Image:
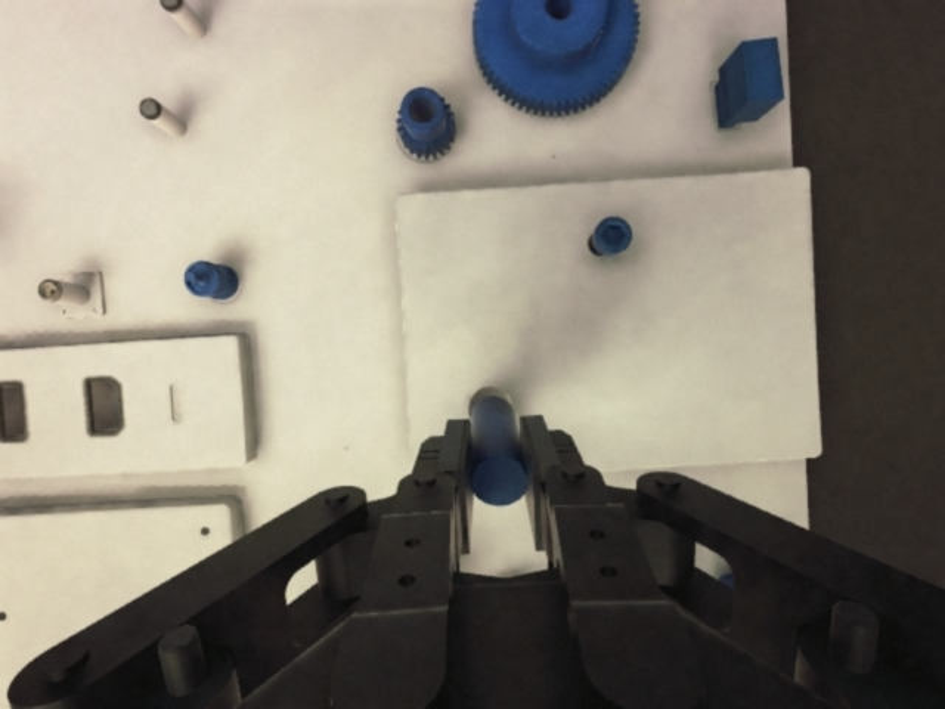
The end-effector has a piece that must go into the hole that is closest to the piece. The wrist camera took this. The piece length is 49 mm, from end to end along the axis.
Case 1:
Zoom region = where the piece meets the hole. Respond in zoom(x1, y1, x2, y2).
zoom(420, 350, 580, 510)
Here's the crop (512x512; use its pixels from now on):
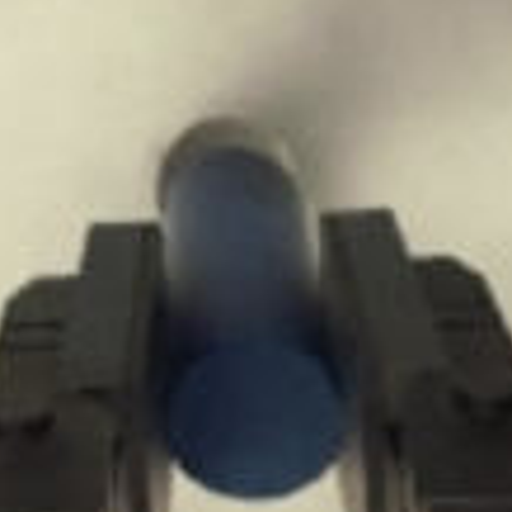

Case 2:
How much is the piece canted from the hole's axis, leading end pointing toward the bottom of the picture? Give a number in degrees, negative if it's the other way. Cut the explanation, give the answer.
-12.6

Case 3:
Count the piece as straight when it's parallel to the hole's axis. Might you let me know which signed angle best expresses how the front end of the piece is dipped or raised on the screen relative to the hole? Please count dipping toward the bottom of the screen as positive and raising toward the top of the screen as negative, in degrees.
-12.6°

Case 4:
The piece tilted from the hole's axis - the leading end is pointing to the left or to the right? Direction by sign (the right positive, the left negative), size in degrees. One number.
-1.2

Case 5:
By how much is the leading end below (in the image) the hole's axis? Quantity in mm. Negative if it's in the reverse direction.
+1.9

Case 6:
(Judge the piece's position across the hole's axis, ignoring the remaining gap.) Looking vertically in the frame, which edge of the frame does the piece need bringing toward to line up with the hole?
The top edge

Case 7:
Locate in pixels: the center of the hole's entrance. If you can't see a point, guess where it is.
(227, 190)

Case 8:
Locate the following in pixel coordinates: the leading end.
(234, 211)

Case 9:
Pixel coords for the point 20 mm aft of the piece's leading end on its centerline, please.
(242, 282)

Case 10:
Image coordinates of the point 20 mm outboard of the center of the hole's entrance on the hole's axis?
(229, 214)

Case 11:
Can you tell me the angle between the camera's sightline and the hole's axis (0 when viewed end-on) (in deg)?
7.3

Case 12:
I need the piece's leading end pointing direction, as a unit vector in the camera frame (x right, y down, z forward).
[0.00, -0.24, 0.97]

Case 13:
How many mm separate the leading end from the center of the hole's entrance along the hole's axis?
Hard to tell when looking along the axis: probably 0 to 7 mm. A look from the side would help.

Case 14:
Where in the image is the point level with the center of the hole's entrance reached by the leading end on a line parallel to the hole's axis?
(234, 206)
